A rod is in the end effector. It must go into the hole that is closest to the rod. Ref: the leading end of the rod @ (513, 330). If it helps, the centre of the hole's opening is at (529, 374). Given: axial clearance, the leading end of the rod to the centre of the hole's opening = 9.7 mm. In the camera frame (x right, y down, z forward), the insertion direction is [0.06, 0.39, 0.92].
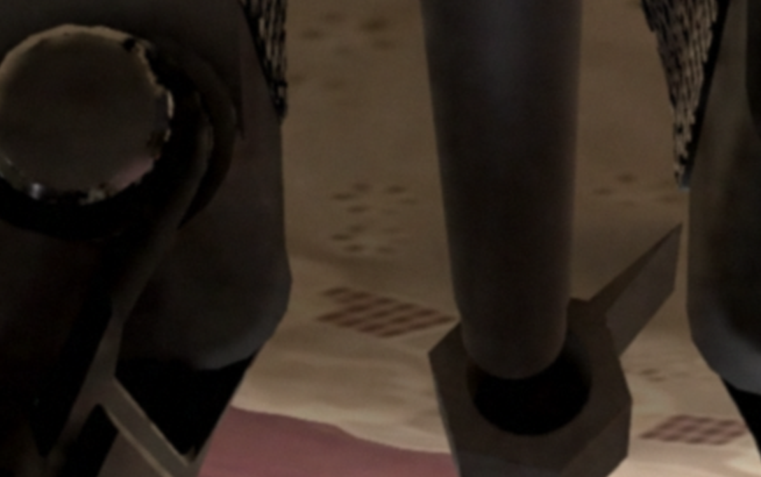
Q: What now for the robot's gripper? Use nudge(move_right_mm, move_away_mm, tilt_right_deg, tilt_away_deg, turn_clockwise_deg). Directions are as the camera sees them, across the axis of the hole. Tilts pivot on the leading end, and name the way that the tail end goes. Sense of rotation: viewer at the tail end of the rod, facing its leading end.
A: nudge(1.6, -2.6, -1, 1, 0)
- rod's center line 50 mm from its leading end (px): (507, 177)
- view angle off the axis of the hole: 18 degrees
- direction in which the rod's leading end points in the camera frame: [0.05, 0.38, 0.92]
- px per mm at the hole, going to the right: 7.9
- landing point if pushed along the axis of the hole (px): (515, 355)
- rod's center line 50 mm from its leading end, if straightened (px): (501, 169)
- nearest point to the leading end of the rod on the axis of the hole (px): (527, 350)
